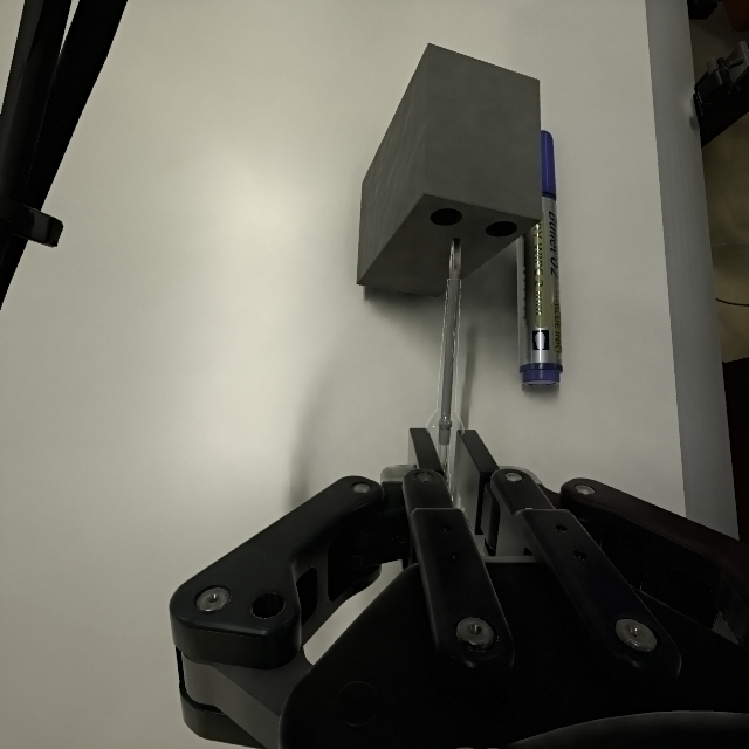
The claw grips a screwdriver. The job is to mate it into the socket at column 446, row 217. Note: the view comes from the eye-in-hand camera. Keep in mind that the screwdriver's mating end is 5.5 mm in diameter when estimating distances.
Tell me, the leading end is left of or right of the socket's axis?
right
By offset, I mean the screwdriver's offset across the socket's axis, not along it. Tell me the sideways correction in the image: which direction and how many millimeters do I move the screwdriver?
Left, 3.7 mm
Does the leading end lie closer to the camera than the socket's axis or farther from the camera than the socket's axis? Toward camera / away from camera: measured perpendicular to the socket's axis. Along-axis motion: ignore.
farther
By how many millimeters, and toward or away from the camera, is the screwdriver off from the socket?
6.7 mm away from the camera.
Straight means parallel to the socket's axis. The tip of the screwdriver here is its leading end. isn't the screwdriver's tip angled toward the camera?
yes
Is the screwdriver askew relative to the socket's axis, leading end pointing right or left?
right
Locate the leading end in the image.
(456, 238)
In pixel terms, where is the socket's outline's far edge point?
(446, 225)
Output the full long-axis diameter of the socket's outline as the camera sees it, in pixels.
33 px
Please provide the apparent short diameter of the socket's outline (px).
17 px
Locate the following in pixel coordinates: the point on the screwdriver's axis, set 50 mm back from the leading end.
(447, 381)
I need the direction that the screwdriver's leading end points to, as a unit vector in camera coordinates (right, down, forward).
[0.03, -0.98, -0.17]
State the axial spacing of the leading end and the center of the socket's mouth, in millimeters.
4.1 mm
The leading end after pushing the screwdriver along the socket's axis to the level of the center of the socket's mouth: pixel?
(456, 227)
